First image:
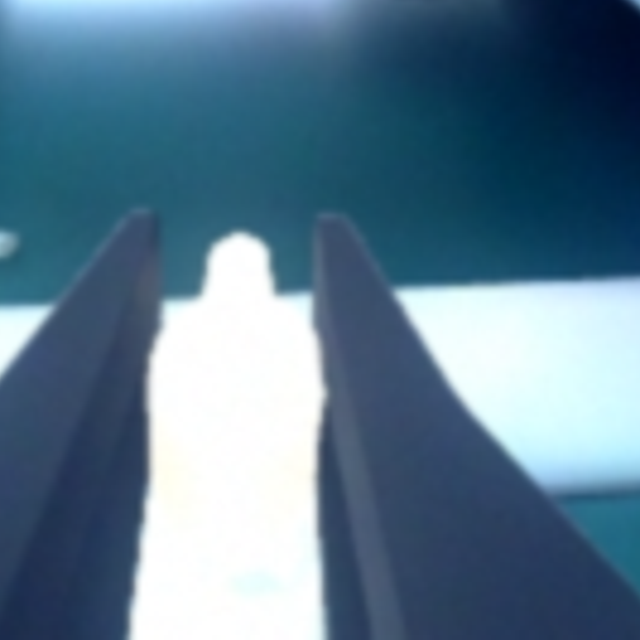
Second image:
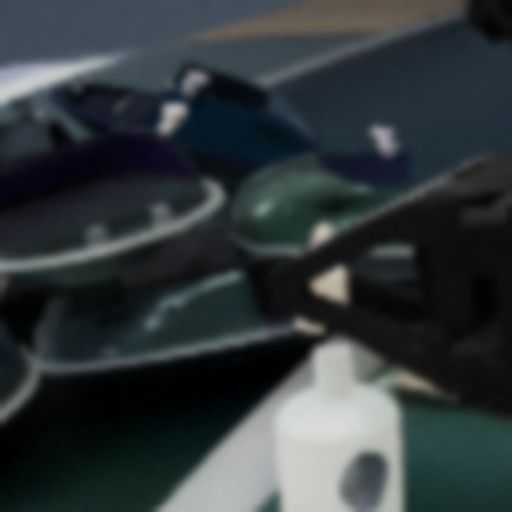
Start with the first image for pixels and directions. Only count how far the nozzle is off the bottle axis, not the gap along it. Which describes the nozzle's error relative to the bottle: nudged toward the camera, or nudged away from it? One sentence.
It's nudged away from the camera.
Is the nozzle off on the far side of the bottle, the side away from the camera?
Yes
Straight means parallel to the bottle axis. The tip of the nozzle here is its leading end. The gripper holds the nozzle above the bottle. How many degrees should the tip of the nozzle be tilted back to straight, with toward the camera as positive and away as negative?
+3°
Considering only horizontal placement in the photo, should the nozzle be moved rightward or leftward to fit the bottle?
It should be moved rightward.
